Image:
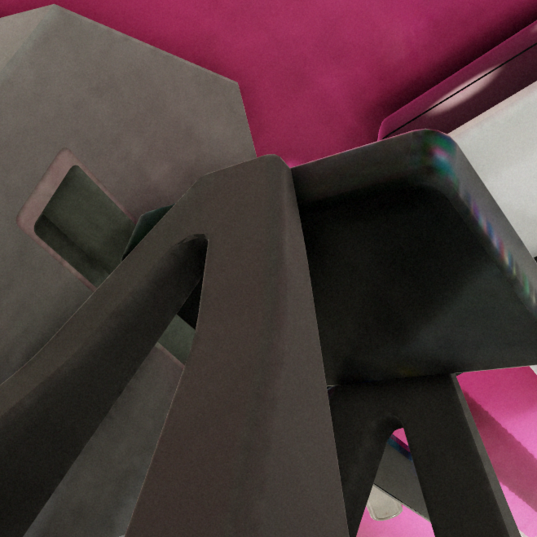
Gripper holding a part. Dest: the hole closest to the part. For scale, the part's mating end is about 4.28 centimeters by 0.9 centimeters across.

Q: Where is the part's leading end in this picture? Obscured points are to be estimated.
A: x=203, y=310
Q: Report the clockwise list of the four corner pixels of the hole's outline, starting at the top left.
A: x=74, y=161, x=223, y=314, x=197, y=376, x=30, y=229
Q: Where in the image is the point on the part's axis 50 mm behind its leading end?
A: x=481, y=257
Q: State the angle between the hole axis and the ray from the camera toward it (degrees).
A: 45°
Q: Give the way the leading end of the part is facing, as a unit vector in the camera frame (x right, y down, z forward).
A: [-0.81, 0.27, 0.53]
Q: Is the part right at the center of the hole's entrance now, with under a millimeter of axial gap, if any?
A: No
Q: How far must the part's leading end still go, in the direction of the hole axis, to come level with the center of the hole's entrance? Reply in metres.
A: 0.009 m
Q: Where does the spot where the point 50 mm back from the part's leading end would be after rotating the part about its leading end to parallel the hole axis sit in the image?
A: x=493, y=333
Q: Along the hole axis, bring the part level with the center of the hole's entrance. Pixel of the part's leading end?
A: x=164, y=307
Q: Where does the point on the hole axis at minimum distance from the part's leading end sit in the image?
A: x=180, y=280
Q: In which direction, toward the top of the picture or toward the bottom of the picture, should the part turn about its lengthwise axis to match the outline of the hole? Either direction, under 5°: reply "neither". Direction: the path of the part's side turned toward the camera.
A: neither
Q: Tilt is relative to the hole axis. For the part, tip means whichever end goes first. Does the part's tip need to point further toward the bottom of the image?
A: No
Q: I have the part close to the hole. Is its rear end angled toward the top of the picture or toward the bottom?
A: Top
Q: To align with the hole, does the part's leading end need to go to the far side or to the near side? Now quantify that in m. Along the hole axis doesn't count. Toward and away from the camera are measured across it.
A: Near side, 0.007 m
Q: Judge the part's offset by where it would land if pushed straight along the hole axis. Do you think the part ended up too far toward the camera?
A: No
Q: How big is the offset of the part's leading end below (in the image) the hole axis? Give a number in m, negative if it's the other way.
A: 0.005
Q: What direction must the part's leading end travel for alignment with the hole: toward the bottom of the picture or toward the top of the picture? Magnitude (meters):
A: Up, 0.005 m
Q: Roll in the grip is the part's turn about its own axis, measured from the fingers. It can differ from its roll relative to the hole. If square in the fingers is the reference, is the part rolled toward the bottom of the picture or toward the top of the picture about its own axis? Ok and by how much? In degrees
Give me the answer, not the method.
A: Up, 1°
